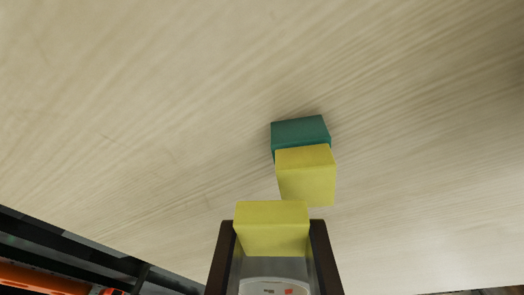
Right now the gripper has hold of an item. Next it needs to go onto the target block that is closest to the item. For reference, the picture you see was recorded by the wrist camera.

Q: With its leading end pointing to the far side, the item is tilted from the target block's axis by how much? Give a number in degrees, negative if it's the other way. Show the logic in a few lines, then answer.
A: Leading end at (272, 218)
10 mm back along its center line: (273, 241)
If it were straight, that would be at (273, 240)
The difference has a component of 0.6 px to the far side
At about 1.12 px/mm, that's 0.6 / 1.12 = 0.5 mm
Its rear end leans asin(0.5 / 10) = 3° that way, so its leading end points to the near side
Final answer: -3

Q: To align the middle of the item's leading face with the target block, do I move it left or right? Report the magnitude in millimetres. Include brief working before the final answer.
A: Leading end at (272, 218), target block at (307, 190)
Gap along the axis ≈ 14.7 mm
Pushed straight on, it lands at (272, 191)
Its miss has a component of 34.5 px left
Scale that way ≈ 1.97 px/mm
Offset = 34.5 / 1.97 = 17.5 mm
Final answer: Right, 17.5 mm

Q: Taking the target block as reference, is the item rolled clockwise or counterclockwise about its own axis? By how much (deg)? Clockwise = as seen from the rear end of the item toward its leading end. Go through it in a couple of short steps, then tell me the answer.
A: Across its leading end, its midline runs from (242, 218) to (304, 217)
Matched to the target block, that would run from (243, 220) to (304, 216)
So it's rolled about 6° clockwise
Final answer: Clockwise, 6°

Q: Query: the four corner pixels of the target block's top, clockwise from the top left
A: (274, 172), (337, 165), (334, 206), (283, 210)

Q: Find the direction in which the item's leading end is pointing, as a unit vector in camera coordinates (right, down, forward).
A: [0.03, -0.68, 0.73]
